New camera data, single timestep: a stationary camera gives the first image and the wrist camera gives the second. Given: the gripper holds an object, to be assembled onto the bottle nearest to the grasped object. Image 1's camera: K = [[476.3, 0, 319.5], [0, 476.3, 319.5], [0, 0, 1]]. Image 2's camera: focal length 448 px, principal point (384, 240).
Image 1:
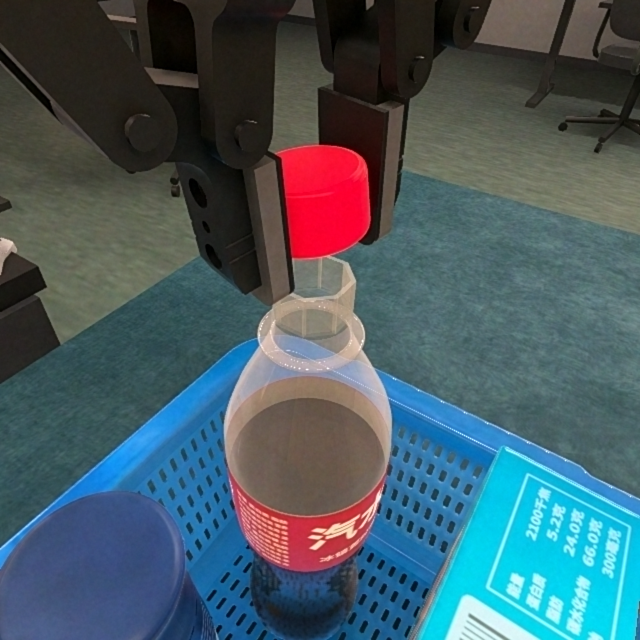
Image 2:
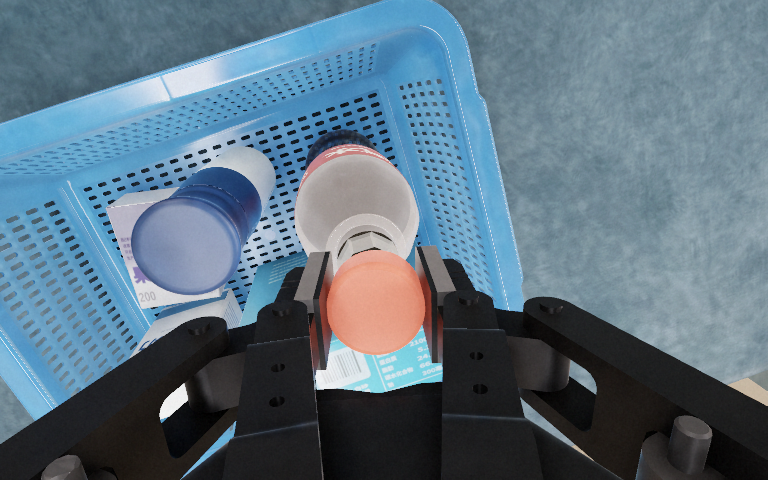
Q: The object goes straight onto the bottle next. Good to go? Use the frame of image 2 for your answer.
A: No. Swing the object's tail end 5 degrees right and 7 degrees to the far side, pivoting on its leading end. Then slide it straight on.

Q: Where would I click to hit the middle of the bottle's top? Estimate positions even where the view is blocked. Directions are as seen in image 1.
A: (313, 275)

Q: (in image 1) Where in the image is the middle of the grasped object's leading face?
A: (313, 229)

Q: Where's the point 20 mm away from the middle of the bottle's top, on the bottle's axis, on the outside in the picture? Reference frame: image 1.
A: (314, 209)

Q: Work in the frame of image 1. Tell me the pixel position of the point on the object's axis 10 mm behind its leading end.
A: (308, 193)

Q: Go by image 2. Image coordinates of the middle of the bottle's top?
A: (371, 274)

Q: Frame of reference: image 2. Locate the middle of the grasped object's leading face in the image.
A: (376, 291)

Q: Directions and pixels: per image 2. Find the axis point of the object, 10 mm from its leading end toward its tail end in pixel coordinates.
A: (375, 303)

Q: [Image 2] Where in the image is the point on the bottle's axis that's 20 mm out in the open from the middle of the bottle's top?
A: (378, 300)

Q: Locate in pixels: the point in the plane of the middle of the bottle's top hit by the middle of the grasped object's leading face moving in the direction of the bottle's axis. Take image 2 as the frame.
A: (371, 274)

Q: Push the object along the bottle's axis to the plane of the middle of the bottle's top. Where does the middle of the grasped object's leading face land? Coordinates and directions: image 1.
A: (312, 275)
